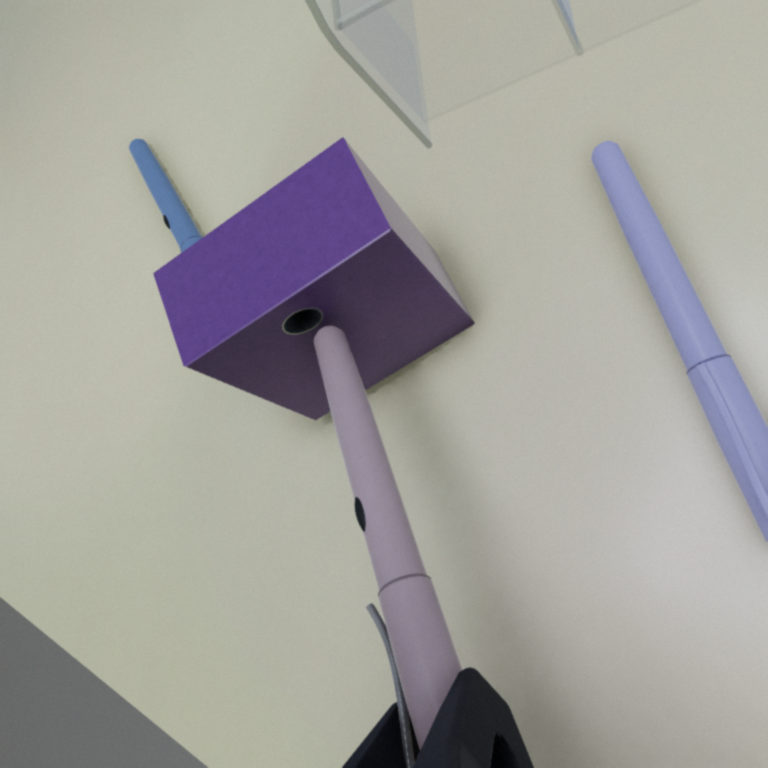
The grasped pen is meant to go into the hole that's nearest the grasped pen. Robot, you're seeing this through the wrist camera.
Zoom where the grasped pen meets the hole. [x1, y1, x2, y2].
[270, 270, 440, 440]
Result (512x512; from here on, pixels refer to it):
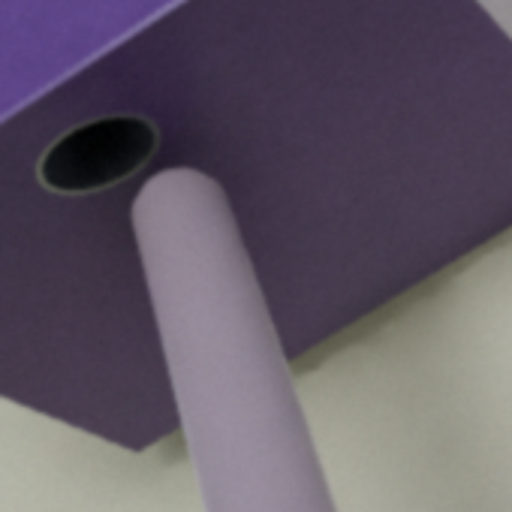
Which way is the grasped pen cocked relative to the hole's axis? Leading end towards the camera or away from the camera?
Away
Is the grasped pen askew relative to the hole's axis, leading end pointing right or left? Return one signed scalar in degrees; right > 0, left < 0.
+5
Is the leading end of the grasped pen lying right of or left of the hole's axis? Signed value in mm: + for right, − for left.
+5.5
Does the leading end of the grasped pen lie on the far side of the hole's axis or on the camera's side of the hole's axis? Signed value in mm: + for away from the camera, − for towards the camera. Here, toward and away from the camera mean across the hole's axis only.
+7.7
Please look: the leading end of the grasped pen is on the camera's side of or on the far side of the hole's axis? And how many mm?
7.7 mm to the far side
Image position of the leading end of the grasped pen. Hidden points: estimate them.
(174, 193)
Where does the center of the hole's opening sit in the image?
(98, 154)
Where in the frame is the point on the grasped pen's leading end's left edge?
(131, 208)
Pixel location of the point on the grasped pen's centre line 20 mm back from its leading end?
(218, 339)
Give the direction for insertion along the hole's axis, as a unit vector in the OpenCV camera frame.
[-0.38, -0.83, 0.41]
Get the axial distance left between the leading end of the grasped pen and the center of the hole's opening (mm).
3.1
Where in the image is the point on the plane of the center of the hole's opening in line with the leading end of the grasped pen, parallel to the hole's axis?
(164, 169)
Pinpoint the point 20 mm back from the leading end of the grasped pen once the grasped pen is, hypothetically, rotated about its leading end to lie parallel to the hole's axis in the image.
(245, 354)
